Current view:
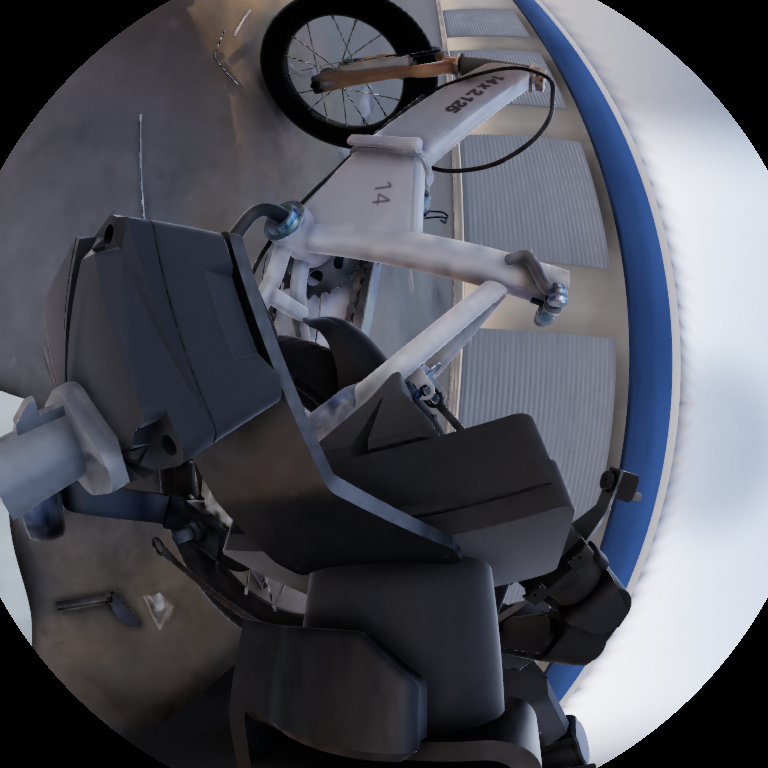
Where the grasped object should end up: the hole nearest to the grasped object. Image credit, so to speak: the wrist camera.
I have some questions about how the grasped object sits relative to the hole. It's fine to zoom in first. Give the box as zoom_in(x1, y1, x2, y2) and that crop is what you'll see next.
zoom_in(360, 330, 460, 430)
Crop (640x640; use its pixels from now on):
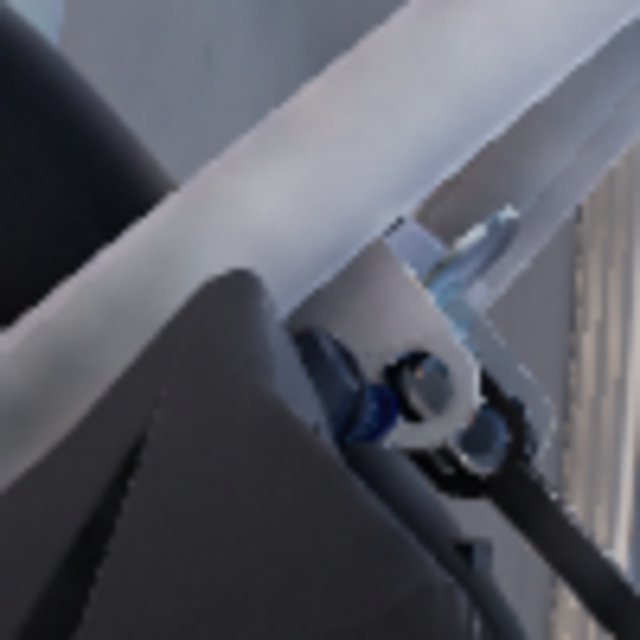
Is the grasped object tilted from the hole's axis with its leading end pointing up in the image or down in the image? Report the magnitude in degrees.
down, 3°
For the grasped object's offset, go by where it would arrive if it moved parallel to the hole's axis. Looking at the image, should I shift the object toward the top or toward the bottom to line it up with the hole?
Shift it toward the top of the image.
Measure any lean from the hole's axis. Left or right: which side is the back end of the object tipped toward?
Left
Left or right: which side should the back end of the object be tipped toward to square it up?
Right
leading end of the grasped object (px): [370, 412]
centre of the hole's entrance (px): [415, 387]
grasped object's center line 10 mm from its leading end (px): [332, 403]
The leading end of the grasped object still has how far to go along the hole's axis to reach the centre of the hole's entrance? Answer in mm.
Unclear when looking along the axis: probably 0 to 18 mm. A side view would help.
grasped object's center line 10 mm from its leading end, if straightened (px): [351, 407]
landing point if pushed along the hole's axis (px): [375, 413]
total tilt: 11°
